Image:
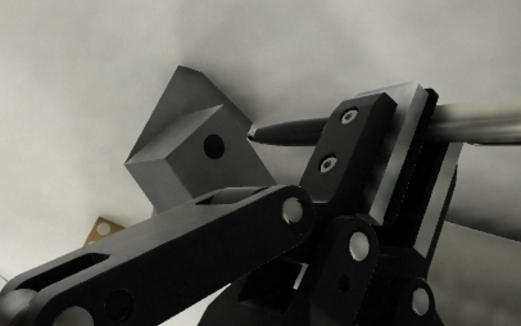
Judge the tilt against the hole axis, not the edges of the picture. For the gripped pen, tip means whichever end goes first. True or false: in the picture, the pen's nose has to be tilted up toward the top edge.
False
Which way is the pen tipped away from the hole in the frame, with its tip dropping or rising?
rising
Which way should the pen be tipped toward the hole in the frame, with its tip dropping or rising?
dropping
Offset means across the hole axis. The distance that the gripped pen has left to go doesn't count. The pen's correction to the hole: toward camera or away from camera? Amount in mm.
Toward camera, 1.6 mm.
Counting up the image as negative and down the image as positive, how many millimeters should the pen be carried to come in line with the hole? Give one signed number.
+1.7 mm
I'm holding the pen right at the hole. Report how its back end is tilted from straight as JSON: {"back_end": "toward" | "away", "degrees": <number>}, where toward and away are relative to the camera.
{"back_end": "toward", "degrees": 3}
